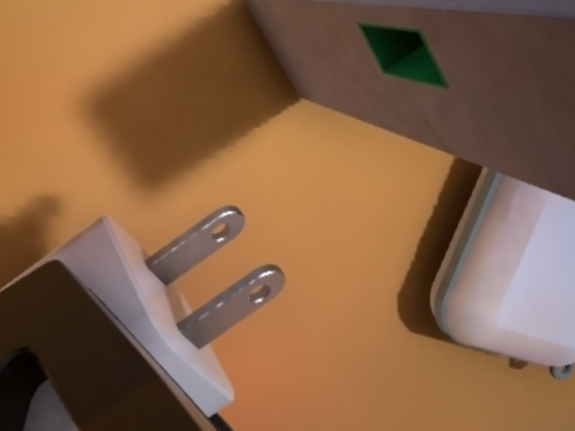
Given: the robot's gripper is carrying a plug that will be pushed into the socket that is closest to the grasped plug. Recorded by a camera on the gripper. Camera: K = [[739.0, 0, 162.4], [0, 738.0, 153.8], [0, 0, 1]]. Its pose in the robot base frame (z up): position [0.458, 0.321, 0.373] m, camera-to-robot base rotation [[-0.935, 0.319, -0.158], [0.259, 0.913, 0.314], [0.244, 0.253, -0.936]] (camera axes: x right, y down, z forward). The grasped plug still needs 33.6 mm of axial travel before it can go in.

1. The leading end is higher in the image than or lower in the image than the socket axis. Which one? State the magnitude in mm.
Lower, 10.9 mm
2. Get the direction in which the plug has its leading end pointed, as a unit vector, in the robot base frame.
[-0.93, -0.34, 0.11]
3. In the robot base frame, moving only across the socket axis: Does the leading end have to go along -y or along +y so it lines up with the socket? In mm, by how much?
-y, 8.9 mm
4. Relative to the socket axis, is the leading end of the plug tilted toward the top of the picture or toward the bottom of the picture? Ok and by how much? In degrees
0°
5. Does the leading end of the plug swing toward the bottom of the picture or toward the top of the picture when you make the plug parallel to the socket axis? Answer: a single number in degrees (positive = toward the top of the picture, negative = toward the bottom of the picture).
0
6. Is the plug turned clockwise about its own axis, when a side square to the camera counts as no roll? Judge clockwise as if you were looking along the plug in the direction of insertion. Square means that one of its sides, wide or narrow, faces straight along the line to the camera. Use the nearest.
No
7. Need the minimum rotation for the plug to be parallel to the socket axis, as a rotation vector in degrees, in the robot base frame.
[2, -6, -4]
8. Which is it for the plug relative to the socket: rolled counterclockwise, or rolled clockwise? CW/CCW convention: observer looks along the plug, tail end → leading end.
Clockwise
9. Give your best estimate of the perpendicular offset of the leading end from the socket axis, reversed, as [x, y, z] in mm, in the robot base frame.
[2.6, -8.9, -5.7]
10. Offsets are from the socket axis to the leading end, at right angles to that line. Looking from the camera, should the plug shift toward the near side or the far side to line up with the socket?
Far side
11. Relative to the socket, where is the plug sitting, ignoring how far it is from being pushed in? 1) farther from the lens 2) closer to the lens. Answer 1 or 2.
2
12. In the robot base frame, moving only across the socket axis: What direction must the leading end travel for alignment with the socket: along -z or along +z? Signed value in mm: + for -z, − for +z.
5.7
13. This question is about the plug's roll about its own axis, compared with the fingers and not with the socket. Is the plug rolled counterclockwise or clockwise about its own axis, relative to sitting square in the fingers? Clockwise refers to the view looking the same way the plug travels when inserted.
Clockwise
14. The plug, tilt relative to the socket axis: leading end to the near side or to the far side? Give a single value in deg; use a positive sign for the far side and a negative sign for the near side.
-7
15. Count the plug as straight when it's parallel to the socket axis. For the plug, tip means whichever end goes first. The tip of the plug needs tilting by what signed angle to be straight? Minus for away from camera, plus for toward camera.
-7°
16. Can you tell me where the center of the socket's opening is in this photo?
[400, 53]
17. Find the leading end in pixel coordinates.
[261, 240]
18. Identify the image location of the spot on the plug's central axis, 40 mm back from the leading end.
[40, 395]
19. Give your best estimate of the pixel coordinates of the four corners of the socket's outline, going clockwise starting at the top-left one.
[360, 25], [419, 32], [444, 85], [384, 71]
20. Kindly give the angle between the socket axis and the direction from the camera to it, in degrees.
68°
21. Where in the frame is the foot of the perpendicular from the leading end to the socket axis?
[217, 179]
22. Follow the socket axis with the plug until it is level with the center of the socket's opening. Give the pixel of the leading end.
[446, 111]
